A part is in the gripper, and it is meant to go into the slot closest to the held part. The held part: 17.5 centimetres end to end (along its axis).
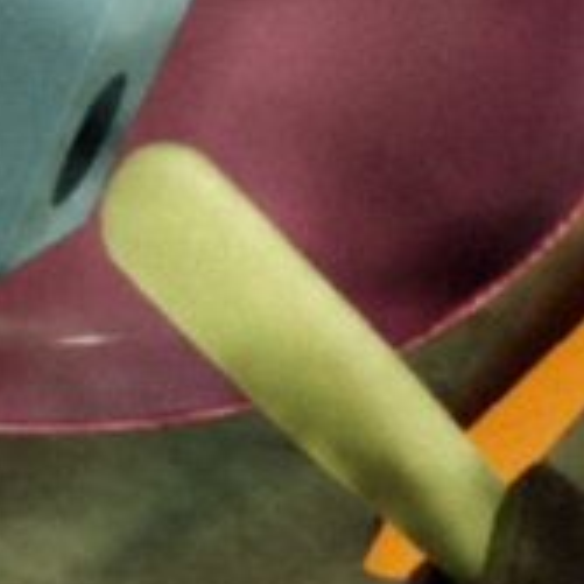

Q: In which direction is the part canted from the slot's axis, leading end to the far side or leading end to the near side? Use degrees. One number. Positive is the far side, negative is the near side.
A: 2
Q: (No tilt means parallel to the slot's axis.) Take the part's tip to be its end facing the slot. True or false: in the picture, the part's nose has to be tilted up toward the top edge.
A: False
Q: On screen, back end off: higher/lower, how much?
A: Lower, 10°
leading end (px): (117, 168)
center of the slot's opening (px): (88, 141)
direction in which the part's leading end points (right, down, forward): [-0.70, -0.69, 0.16]
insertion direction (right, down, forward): [-0.81, -0.57, 0.11]
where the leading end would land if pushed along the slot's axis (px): (89, 148)
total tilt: 10 degrees
